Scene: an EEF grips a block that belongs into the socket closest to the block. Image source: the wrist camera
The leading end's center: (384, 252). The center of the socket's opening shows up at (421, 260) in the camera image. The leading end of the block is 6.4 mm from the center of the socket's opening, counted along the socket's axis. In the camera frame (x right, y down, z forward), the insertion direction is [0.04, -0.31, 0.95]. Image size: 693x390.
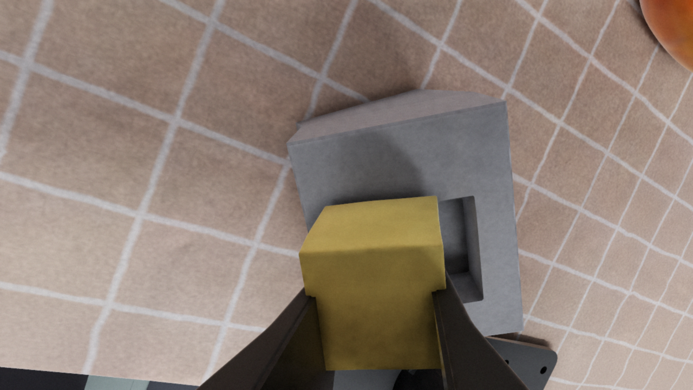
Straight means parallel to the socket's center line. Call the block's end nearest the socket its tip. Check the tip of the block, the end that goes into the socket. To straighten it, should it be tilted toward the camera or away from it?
Toward the camera
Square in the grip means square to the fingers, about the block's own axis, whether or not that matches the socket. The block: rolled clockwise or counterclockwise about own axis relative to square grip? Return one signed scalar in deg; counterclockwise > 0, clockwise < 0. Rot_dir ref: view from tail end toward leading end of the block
-1
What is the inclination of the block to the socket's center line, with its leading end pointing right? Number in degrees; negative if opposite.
5
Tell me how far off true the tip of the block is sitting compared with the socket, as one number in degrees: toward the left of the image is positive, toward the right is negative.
-5°
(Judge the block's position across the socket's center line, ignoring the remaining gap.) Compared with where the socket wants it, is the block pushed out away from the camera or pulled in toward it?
Pulled in
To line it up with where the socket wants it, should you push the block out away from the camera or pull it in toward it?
Push out
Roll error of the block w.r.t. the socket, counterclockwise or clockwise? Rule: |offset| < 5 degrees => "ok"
ok
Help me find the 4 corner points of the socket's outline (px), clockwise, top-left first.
(353, 215), (474, 195), (485, 301), (374, 317)
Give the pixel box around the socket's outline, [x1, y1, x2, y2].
[353, 195, 485, 317]
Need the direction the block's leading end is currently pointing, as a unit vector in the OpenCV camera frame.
[0.13, -0.30, 0.95]
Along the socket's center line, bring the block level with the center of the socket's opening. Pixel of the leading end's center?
(383, 243)
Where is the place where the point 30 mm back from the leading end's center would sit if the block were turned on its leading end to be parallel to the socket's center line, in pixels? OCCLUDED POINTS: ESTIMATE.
(390, 305)
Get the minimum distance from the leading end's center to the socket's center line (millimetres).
14.2 mm
